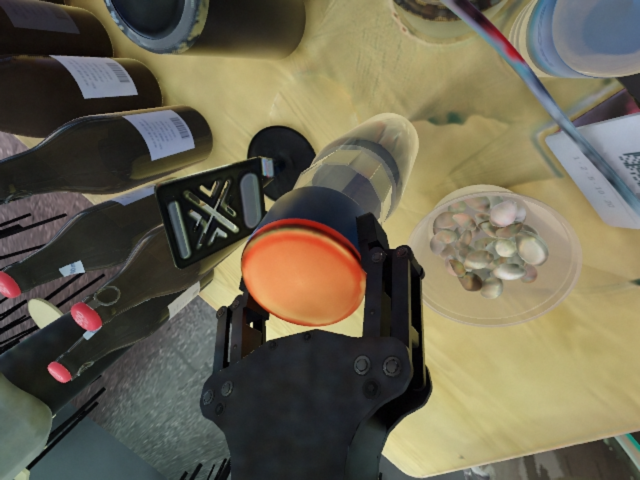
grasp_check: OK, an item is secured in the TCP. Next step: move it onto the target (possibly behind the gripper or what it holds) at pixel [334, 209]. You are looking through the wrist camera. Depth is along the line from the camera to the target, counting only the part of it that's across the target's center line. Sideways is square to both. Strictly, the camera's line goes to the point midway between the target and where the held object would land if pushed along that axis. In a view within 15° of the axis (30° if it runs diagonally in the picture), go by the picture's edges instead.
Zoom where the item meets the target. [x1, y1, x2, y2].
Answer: [200, 130, 420, 350]
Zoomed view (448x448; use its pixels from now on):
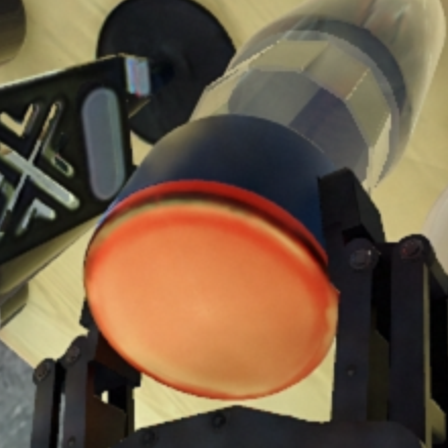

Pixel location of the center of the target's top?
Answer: (274, 162)

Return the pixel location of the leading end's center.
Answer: (241, 218)

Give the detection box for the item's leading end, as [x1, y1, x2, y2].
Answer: [135, 112, 355, 306]

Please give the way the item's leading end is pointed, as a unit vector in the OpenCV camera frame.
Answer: [0.20, -0.51, 0.84]

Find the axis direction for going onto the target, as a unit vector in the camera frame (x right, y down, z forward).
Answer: [0.34, -0.45, 0.83]

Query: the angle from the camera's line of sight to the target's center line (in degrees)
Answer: 28°

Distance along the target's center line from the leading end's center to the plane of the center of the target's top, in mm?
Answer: 11.3 mm

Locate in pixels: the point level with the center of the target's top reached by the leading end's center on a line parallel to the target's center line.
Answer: (254, 201)

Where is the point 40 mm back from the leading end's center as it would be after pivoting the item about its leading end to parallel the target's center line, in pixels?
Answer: (181, 296)

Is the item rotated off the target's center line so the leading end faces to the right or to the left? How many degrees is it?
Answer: Left, 8°

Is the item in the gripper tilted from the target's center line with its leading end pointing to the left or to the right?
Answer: Left

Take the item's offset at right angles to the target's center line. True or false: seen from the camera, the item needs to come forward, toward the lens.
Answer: True

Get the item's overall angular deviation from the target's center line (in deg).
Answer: 8°
